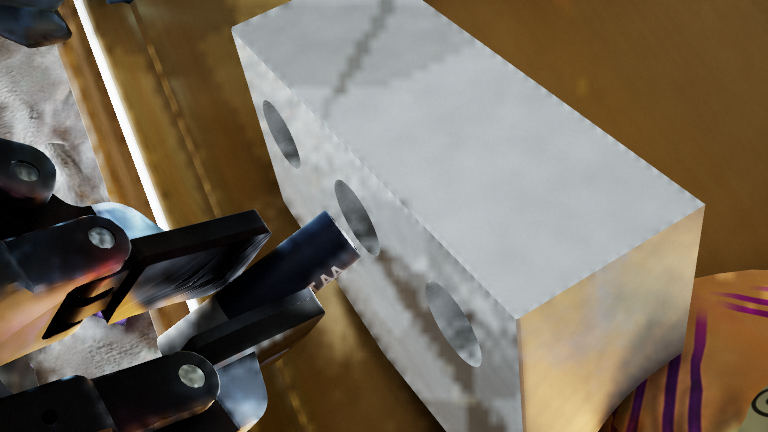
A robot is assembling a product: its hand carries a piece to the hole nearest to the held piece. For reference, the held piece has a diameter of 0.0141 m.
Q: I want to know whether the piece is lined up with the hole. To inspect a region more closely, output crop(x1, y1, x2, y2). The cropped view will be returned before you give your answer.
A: crop(170, 100, 440, 370)
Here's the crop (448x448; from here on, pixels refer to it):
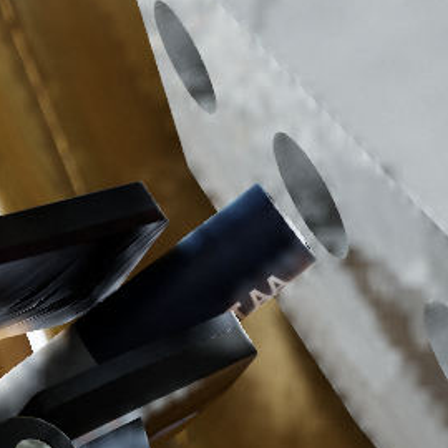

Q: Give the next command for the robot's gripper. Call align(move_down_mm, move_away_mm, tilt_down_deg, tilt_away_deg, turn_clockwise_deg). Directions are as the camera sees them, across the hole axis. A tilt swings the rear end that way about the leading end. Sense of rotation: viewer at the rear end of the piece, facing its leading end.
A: align(-1.7, -1.6, -9, -16, 0)

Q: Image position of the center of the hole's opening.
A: (309, 195)

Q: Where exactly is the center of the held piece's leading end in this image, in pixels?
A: (289, 220)

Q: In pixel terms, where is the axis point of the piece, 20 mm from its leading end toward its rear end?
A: (176, 307)

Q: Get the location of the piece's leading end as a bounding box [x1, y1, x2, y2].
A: [259, 180, 320, 260]

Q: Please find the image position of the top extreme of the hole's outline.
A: (275, 132)

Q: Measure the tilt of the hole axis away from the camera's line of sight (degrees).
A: 75

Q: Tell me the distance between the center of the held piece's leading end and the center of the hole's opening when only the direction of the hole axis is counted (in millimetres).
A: 3.8

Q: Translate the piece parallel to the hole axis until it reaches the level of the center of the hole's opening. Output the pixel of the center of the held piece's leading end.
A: (312, 207)
